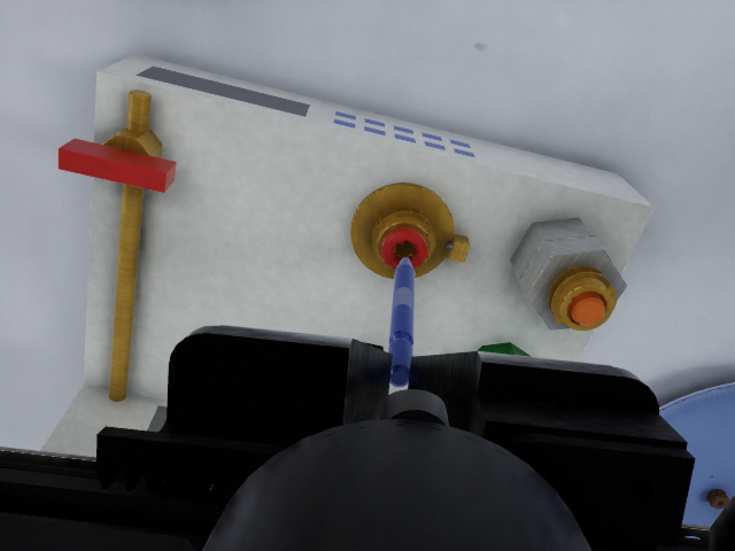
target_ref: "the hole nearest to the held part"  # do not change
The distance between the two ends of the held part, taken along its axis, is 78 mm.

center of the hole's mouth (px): [404, 253]
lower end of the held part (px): [405, 260]
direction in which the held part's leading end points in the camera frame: [0.08, -0.46, 0.89]
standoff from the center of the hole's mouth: 2.3 mm
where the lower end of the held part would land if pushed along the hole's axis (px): [405, 258]
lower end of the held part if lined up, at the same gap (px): [405, 255]

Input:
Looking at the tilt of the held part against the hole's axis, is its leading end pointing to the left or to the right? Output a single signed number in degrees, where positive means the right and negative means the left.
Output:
4

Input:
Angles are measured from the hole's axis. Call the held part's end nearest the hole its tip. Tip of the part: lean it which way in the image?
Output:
Left

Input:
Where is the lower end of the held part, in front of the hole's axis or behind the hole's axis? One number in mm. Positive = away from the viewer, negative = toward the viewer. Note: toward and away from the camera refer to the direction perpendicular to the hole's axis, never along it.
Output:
2.4

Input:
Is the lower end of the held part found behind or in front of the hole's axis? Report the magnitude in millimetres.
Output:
behind, 2.4 mm

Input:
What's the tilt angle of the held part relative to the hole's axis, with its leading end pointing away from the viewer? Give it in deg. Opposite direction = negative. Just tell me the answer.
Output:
1
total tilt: 4°
